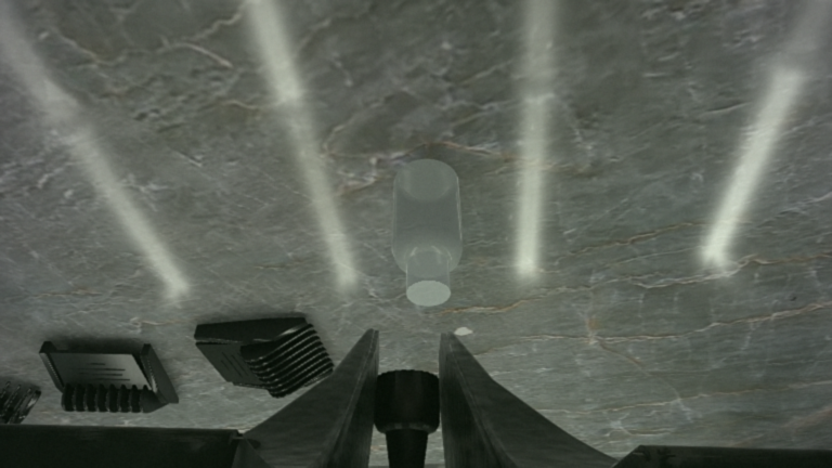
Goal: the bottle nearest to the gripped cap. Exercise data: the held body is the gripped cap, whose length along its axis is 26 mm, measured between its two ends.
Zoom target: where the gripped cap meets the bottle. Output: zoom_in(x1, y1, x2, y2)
zoom_in(250, 168, 550, 468)
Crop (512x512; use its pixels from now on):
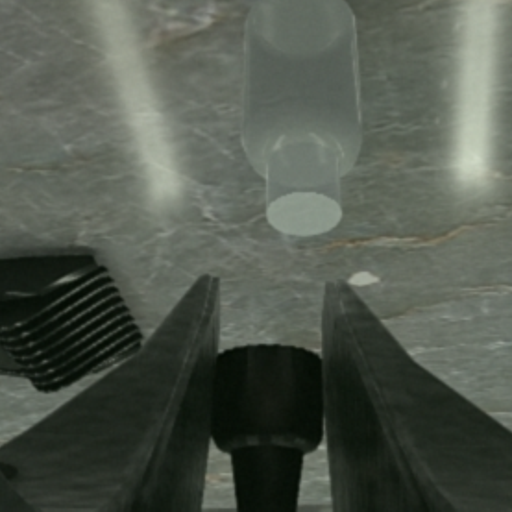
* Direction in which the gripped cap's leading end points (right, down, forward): [0.00, -0.86, 0.50]
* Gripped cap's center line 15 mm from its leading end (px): [267, 470]
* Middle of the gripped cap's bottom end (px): [267, 359]

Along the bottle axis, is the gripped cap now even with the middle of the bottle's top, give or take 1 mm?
No

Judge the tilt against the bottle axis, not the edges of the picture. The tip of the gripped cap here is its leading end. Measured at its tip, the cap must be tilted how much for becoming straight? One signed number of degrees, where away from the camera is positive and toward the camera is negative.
+11°

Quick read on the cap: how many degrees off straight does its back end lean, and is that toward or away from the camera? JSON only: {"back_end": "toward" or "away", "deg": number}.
{"back_end": "away", "deg": 11}
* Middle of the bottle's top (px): [303, 214]

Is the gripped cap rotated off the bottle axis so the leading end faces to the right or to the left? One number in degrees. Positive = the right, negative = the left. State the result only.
0

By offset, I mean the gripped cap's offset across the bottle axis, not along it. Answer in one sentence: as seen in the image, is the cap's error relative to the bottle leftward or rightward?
Its error is leftward.

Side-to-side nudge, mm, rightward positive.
5.4 mm
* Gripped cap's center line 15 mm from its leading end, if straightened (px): [266, 464]

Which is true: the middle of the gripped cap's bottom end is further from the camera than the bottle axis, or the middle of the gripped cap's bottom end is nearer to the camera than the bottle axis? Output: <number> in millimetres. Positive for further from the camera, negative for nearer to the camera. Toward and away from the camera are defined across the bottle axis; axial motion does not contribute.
2.3

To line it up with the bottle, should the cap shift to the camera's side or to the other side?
the camera's side
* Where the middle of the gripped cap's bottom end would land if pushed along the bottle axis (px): [269, 223]
